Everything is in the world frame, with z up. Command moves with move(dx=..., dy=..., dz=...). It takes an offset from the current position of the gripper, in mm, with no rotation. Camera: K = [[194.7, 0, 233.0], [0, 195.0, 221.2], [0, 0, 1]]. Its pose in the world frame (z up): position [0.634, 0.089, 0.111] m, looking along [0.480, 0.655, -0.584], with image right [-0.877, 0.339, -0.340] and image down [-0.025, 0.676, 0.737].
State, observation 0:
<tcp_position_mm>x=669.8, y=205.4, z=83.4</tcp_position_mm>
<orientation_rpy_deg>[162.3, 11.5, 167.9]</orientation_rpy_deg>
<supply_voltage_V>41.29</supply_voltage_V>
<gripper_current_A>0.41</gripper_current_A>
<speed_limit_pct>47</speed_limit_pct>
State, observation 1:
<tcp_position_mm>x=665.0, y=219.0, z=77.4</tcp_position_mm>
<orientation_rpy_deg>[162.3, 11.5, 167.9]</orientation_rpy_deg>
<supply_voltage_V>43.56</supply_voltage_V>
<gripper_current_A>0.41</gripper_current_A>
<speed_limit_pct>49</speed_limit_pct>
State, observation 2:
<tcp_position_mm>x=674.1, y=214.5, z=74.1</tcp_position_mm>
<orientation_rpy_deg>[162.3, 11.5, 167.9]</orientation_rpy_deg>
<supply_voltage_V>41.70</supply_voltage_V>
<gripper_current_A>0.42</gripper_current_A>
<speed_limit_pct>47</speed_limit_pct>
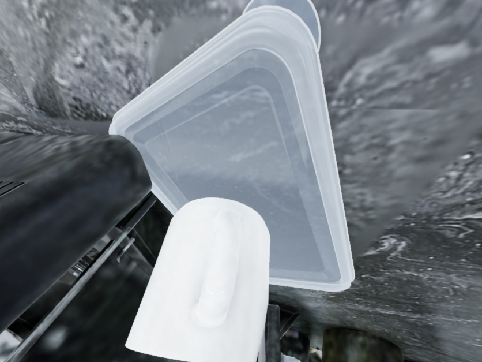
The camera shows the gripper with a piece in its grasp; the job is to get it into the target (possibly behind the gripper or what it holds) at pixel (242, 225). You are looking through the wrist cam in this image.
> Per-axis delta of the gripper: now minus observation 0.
x=4.3, y=9.1, z=-9.3
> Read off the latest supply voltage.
41.70 V
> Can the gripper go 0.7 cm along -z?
move(dx=0.0, dy=0.0, dz=-7.0)
